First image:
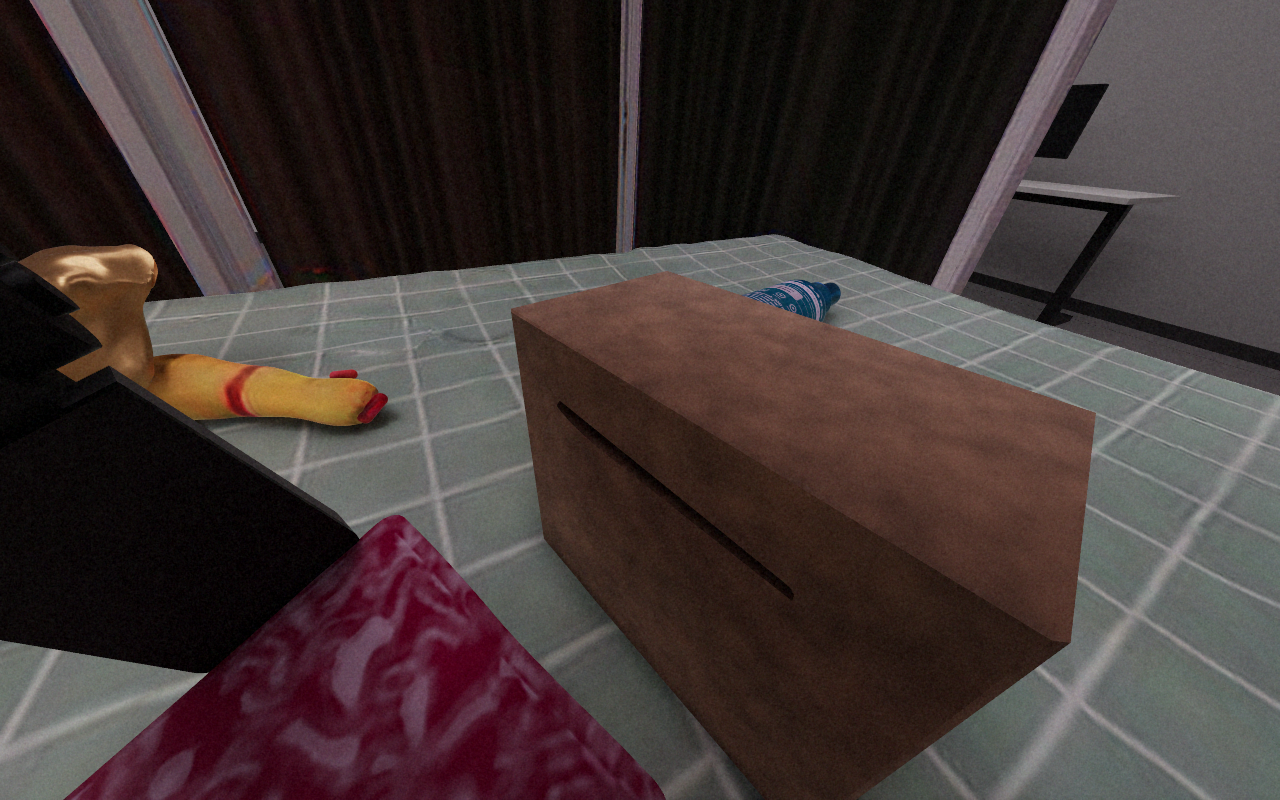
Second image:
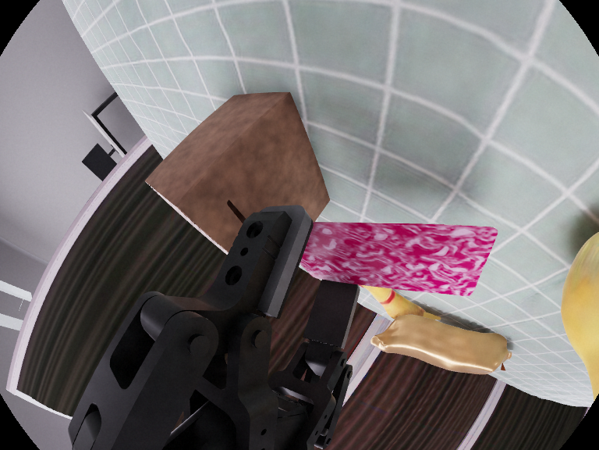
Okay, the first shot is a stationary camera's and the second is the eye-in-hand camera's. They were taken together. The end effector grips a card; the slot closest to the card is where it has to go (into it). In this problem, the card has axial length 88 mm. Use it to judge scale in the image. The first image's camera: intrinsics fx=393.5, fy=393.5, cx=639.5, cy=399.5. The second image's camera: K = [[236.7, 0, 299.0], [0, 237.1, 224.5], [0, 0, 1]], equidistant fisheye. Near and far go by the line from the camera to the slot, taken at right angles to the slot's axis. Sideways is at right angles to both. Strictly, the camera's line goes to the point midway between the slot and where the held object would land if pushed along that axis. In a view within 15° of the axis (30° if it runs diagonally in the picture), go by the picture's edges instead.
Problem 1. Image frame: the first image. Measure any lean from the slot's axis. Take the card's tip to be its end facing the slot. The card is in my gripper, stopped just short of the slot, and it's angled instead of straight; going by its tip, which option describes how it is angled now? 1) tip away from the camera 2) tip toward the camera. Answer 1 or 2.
2

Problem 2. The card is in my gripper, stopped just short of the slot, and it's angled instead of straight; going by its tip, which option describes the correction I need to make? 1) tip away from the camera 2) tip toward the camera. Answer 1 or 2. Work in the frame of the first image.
1

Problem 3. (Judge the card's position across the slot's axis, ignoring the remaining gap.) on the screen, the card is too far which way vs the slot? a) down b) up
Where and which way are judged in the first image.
a

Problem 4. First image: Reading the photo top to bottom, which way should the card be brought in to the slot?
Toward the top

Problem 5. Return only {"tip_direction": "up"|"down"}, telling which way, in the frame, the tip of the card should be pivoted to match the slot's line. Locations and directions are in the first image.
{"tip_direction": "down"}

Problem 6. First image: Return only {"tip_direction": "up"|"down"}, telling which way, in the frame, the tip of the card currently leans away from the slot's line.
{"tip_direction": "up"}

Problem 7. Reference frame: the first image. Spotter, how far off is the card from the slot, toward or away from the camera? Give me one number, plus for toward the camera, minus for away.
+5.3 mm

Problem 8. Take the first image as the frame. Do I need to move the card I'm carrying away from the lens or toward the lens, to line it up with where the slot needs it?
I need to move it away from the lens.
